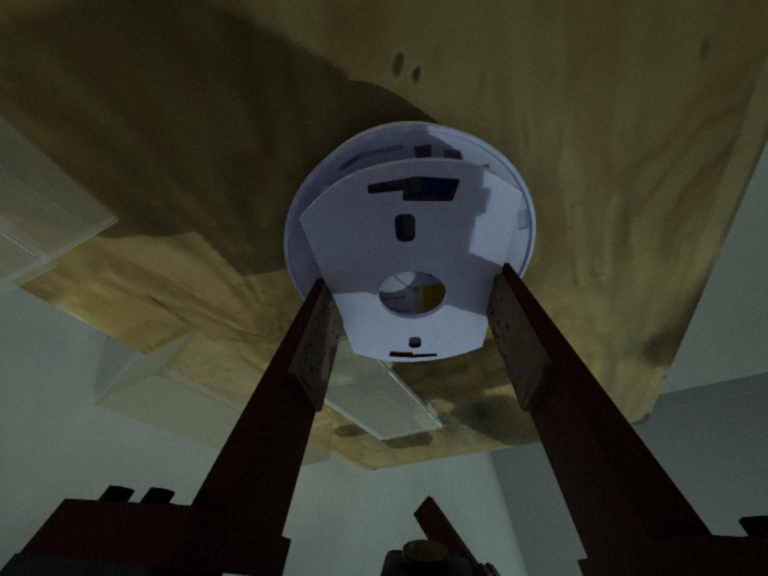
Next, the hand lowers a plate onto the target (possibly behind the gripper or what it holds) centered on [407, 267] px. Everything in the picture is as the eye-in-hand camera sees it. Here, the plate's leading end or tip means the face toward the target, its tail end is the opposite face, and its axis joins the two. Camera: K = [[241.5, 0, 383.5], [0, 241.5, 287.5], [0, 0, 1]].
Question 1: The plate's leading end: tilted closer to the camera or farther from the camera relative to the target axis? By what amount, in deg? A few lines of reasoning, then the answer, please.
If it were straight, the plate would be seen about 41° from end-on
It's seen about 46° from end-on
Its tail end leans 46 - 41 = 5° farther from the camera, so its leading end points closer to the camera
Final answer: closer, 5 deg
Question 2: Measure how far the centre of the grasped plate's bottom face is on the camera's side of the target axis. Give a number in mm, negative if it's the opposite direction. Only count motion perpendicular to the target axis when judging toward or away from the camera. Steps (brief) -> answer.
Leading end at [410, 293], target at [407, 267]
Gap along the axis ≈ 12.1 mm
Pushed straight on, it lands at [407, 275]
Its miss has a component of 8.0 px farther from the camera
Scale that way ≈ 1.97 px/mm
Offset = 8.0 / 1.97 = 4.1 mm
Final answer: -4.1
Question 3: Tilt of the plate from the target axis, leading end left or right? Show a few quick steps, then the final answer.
Leading end at [410, 293]
10 mm back along its center line: [411, 314]
If it were straight, that would be at [413, 312]
The difference has a component of 2.2 px left
At about 2.88 px/mm, that's 2.2 / 2.88 = 0.8 mm
Its tail end leans asin(0.8 / 10) = 5° that way, so its leading end points right
Final answer: right
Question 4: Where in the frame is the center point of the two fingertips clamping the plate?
[410, 297]
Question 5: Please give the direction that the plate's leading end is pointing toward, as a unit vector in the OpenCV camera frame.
[0.05, -0.70, 0.71]
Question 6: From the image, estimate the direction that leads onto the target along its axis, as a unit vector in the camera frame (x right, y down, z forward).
[-0.01, -0.63, 0.78]
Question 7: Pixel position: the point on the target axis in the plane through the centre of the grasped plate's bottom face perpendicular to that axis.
[410, 285]
